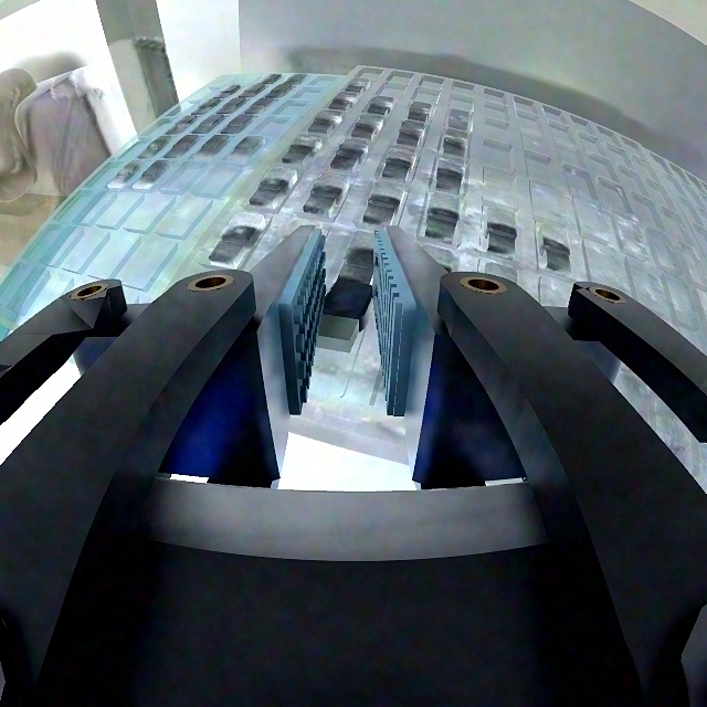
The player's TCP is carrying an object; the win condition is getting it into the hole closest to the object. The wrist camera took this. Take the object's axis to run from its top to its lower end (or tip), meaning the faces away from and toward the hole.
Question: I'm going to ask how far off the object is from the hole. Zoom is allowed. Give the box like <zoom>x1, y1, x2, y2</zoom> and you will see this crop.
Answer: <zoom>220, 250, 420, 450</zoom>
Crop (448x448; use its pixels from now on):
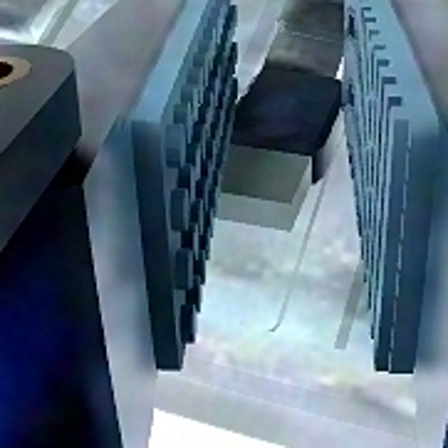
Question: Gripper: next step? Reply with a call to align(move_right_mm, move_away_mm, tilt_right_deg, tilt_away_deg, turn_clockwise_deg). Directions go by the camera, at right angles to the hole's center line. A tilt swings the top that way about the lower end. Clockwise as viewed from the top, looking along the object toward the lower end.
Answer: align(-4.5, -2.1, -1, -20, 1)
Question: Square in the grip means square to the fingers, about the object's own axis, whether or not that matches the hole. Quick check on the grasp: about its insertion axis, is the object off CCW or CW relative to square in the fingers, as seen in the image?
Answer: CW
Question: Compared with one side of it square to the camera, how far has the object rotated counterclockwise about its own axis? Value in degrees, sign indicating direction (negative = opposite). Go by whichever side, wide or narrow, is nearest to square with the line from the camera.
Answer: -17
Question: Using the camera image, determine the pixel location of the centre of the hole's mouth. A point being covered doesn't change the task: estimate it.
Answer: (247,208)
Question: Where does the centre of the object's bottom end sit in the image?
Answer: (277,165)
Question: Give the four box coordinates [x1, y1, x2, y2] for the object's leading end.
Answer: [204, 106, 346, 239]
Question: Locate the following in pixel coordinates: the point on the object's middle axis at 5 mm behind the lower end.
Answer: (276,135)
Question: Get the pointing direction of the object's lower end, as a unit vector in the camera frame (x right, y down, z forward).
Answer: [0.00, 0.75, 0.66]
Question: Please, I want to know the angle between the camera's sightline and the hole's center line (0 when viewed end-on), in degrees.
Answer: 31°
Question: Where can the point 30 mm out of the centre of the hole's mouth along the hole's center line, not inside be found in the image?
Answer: (236,75)
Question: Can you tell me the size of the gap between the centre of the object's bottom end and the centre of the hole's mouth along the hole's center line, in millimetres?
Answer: 8 mm
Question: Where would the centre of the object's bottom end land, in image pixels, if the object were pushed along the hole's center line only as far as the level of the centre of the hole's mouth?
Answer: (278,194)
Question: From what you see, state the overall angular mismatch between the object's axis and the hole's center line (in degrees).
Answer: 20°
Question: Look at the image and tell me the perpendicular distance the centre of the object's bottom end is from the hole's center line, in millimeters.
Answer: 5 mm
